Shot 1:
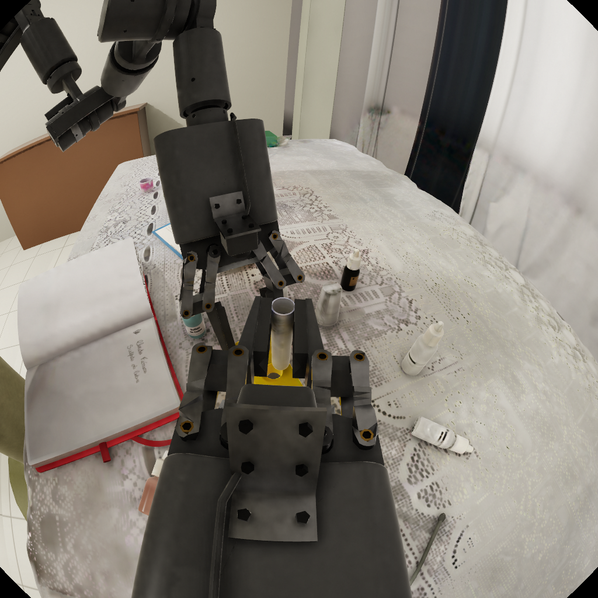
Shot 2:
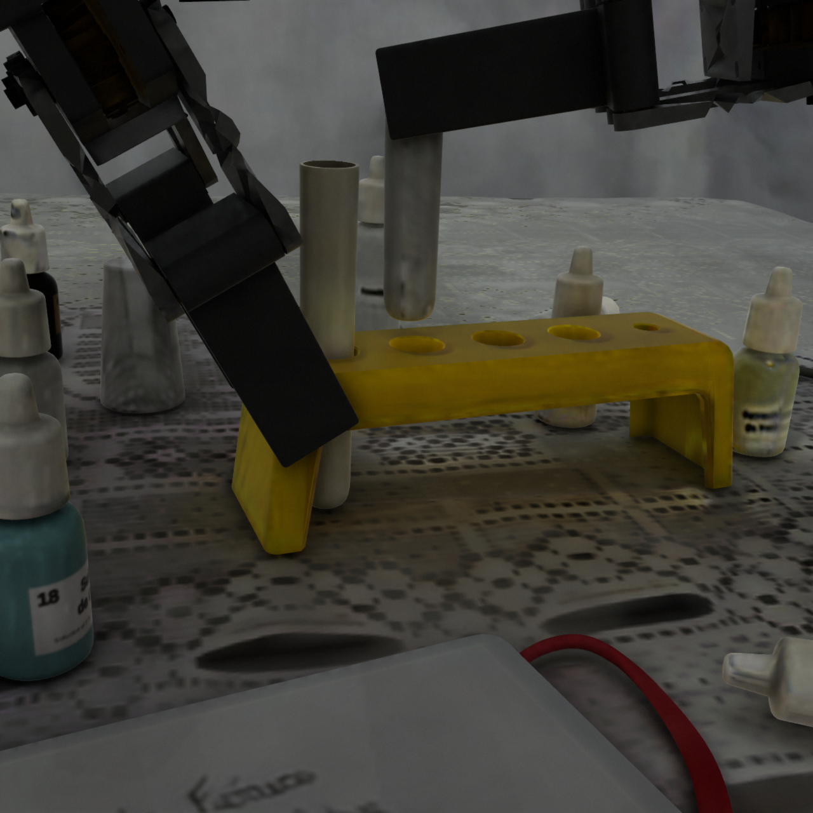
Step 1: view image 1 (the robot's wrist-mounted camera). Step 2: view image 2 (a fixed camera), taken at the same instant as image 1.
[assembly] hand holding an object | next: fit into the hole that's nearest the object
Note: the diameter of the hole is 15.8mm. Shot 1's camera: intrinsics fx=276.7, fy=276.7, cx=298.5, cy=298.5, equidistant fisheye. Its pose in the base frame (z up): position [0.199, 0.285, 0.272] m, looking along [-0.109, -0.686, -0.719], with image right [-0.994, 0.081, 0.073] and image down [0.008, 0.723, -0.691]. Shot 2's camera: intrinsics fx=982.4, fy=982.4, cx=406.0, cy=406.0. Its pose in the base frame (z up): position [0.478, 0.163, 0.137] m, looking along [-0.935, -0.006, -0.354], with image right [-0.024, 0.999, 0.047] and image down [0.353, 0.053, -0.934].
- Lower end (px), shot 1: (280, 364)
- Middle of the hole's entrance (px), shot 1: (273, 371)
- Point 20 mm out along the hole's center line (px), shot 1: (273, 359)
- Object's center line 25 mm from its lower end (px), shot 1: (281, 348)
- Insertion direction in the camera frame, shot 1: [-0.07, 0.69, 0.72]
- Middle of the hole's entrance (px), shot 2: (417, 343)
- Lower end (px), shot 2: (409, 317)
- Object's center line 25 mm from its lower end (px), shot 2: (411, 235)
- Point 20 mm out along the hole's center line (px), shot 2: (420, 278)
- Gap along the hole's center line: 6 mm
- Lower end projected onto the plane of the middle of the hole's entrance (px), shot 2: (408, 337)
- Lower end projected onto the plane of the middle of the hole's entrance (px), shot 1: (280, 368)

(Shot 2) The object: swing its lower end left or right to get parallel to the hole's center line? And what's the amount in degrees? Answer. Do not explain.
1 degree left

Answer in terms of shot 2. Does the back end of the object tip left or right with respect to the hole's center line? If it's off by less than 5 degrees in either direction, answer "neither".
neither

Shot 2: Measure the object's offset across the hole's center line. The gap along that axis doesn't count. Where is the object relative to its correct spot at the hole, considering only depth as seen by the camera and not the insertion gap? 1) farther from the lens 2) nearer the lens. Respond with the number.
1

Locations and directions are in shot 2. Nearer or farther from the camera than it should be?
farther
